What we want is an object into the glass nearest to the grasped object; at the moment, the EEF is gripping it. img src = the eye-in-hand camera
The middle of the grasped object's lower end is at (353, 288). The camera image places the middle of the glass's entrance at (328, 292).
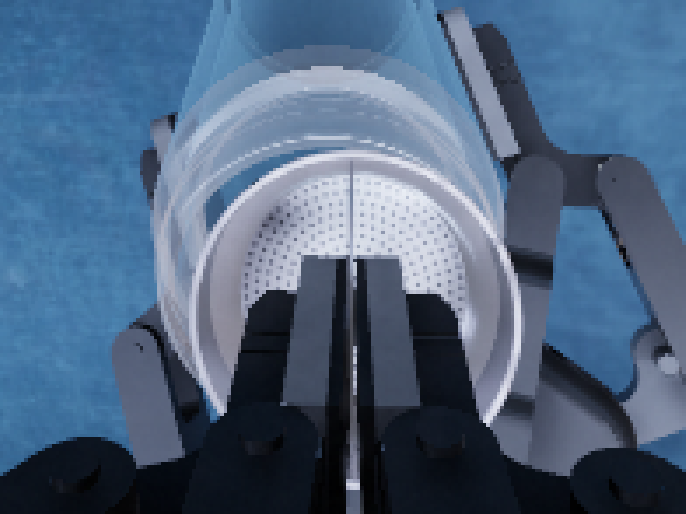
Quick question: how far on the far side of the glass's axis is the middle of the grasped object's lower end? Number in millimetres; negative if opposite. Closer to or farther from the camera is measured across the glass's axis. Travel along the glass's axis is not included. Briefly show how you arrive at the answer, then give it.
Leading end at (353, 288), glass at (328, 292)
Gap along the axis ≈ 9.2 mm
Pushed straight in, it lands at (351, 258)
Its miss has a component of 32.8 px to the near side
Scale that way ≈ 5.05 px/mm
Offset = 32.8 / 5.05 = 6.5 mm
Final answer: -6.5

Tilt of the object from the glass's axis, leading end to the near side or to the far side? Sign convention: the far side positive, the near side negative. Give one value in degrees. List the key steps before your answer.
If it were straight, the object would be seen about 33° from end-on
It's seen about 17° from end-on
Its back end leans 33 - 17 = 16° to the near side, so its leading end points to the far side
Final answer: 16

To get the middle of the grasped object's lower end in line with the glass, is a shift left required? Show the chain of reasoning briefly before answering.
Leading end at (353, 288), glass at (328, 292)
Gap along the axis ≈ 9.2 mm
Pushed straight in, it lands at (351, 258)
Its miss has a component of 23.9 px right
Scale that way ≈ 5.67 px/mm
Offset = 23.9 / 5.67 = 4.2 mm
Final answer: yes
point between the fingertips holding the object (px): (352, 341)
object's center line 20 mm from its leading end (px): (354, 331)
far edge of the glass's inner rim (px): (335, 426)
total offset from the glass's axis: 7.7 mm
